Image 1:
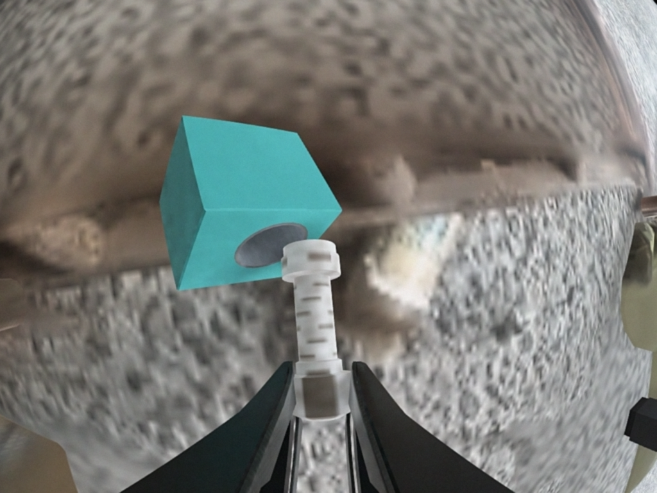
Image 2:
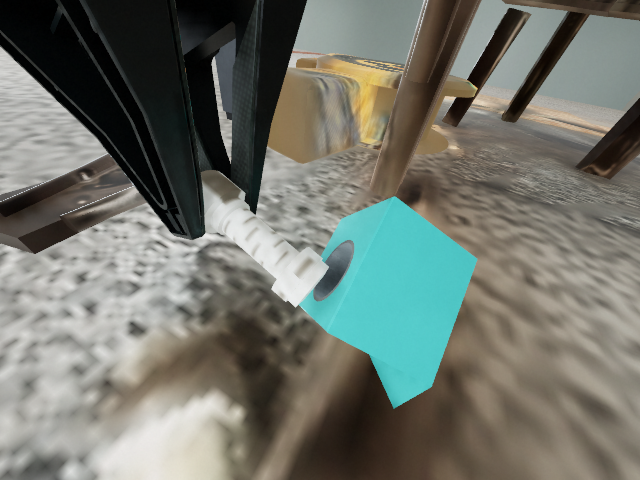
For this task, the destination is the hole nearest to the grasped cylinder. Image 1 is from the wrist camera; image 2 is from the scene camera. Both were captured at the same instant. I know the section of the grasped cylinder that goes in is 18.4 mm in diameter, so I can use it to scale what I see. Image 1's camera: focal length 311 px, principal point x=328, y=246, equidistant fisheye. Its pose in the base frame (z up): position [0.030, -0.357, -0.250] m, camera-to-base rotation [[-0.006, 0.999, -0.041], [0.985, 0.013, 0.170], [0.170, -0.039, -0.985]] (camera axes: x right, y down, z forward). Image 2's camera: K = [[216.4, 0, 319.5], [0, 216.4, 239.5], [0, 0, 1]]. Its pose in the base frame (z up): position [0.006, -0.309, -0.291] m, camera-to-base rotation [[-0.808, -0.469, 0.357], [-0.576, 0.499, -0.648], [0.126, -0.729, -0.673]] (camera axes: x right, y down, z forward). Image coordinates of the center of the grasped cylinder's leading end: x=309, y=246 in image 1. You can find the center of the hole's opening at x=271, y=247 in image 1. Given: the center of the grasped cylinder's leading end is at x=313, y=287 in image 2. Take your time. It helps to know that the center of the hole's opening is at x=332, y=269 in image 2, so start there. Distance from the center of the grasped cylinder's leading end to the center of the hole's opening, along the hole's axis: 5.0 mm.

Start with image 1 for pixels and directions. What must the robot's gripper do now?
Tilt the grasped cylinder's rear end 20° right and 6° to the near side, pivoting on its leading end. Shift the grasped cylinder 11.1 mm left. Then slide it straight in.
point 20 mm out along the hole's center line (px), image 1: x=295, y=301
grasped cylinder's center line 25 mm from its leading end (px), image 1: x=315, y=324
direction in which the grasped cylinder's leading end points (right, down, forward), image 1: [-0.09, -0.95, 0.31]
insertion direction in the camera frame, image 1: [-0.42, -0.82, 0.39]
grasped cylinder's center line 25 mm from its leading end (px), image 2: x=258, y=240
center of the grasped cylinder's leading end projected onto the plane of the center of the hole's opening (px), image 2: x=326, y=294
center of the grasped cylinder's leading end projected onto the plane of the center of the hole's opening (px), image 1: x=303, y=234
